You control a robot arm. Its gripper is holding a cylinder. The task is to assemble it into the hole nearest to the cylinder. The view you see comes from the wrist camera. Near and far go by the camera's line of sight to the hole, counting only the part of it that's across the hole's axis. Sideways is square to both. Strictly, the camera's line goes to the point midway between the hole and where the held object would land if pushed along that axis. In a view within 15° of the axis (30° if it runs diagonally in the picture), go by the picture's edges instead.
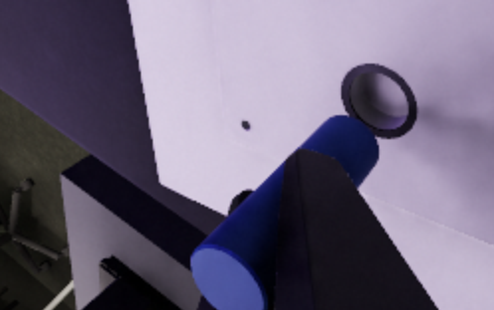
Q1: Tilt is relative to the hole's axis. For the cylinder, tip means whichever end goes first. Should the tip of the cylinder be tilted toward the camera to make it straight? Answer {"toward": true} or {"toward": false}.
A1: {"toward": true}
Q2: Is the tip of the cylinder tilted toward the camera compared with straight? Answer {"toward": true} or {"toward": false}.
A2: {"toward": false}
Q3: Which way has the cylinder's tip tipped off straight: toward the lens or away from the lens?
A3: Away from the lens, by 4.0°.
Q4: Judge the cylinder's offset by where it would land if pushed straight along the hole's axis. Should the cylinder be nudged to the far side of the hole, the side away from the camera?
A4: No
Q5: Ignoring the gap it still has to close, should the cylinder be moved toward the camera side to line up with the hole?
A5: Yes
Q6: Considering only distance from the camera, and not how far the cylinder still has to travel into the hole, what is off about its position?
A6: It is too far from the camera
